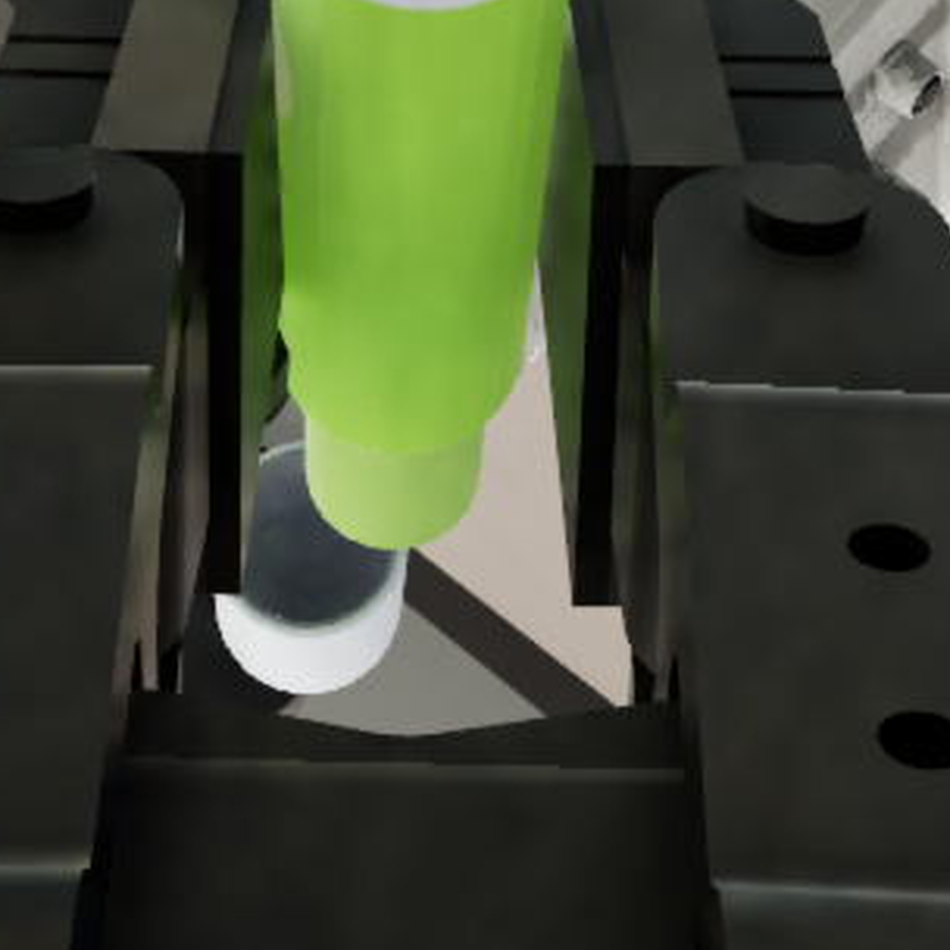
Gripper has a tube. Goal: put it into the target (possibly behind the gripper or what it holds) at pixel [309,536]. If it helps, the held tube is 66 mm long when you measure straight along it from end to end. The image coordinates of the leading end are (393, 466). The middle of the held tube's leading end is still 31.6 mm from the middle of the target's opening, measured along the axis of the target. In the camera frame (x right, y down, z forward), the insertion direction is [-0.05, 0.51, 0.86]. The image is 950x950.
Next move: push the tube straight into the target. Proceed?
No. Swing the tube's rear end 8° down in the image, pivoting on its leading end. Move the tube 5.4 mm left and 3.8 mm up in the image. Then slide it straight in.
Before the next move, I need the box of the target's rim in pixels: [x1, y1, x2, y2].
[225, 452, 393, 623]
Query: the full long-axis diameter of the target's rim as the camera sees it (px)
172 px
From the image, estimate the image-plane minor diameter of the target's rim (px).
167 px
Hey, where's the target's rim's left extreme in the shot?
(223, 535)
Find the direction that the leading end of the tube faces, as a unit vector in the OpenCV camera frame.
[-0.04, 0.63, 0.78]
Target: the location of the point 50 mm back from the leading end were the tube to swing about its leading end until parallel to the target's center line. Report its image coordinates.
(420, 173)
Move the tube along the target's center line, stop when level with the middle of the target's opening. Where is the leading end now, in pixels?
(381, 589)
